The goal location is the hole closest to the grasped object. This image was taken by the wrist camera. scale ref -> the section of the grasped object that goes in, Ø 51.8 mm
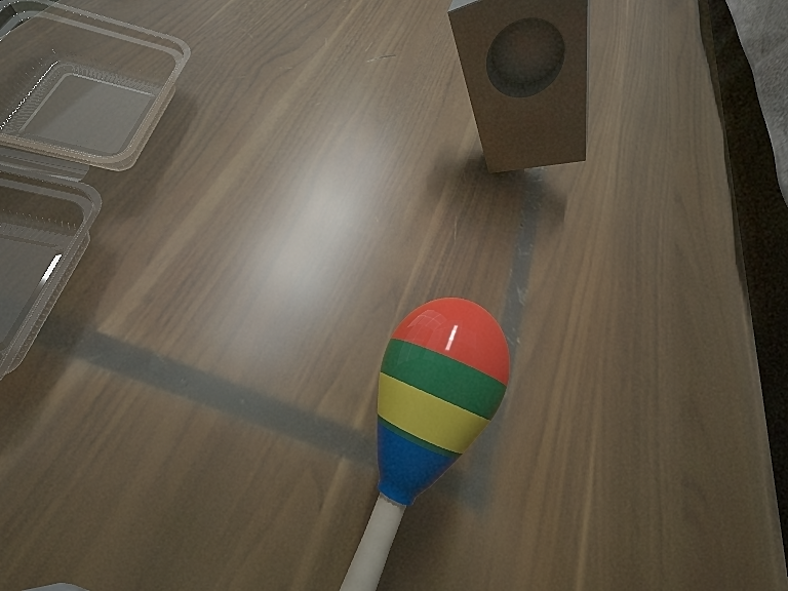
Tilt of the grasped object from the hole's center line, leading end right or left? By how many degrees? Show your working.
Leading end at (469, 302)
50 mm back along its center line: (431, 400)
If it were straight, that would be at (445, 403)
The difference has a component of 14.8 px left
At about 2.29 px/mm, that's 14.8 / 2.29 = 6.5 mm
Its rear end leans asin(6.5 / 50) = 7° that way, so its leading end points right
Answer: right, 7 deg
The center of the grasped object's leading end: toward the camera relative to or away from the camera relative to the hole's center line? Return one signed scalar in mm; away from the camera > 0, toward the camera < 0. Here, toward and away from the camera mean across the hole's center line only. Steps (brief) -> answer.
Leading end at (469, 302), hole at (523, 61)
Gap along the axis ≈ 201.3 mm
Pushed straight in, it lands at (525, 68)
Its miss has a component of 7.2 px away from the camera
Scale that way ≈ 1.48 px/mm
Offset = 7.2 / 1.48 = 4.9 mm
Answer: 4.9
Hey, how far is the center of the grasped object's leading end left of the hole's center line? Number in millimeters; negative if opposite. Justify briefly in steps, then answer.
Leading end at (469, 302), hole at (523, 61)
Gap along the axis ≈ 201.3 mm
Pushed straight in, it lands at (525, 68)
Its miss has a component of 3.6 px right
Scale that way ≈ 1.4 px/mm
Offset = 3.6 / 1.4 = 2.6 mm
Answer: -2.6
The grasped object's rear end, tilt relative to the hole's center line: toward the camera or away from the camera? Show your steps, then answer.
If it were straight, the grasped object would be seen about 62° from end-on
It's seen about 74° from end-on
Its rear end leans 74 - 62 = 12° away from the camera, so its leading end points toward the camera
Answer: away
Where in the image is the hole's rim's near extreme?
(534, 17)
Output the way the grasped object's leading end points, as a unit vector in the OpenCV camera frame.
[0.40, -0.89, 0.21]
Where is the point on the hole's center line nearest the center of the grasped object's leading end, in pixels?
(465, 297)
